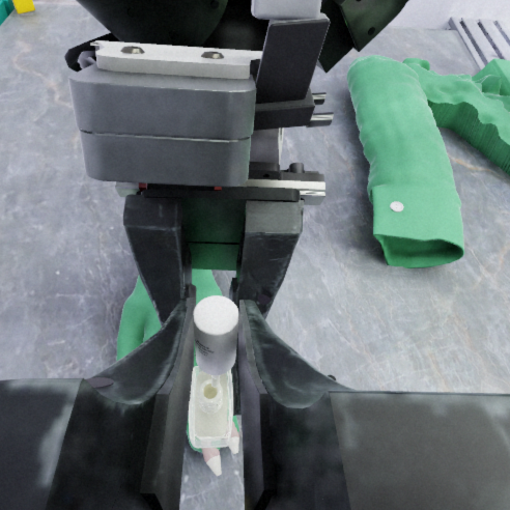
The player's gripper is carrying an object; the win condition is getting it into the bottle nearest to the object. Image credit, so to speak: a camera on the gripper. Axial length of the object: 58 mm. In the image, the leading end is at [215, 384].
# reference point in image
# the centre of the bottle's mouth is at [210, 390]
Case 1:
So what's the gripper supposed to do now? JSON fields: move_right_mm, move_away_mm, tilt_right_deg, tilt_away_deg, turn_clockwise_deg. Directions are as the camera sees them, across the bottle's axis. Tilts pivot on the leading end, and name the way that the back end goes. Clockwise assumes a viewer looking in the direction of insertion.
{"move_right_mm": -2.3, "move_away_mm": 0.0, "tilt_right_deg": 0, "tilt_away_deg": -4, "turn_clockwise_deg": 0}
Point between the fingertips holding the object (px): [216, 297]
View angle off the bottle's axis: 17.8 degrees
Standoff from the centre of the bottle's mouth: 7.9 mm
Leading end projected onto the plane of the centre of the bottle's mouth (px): [215, 390]
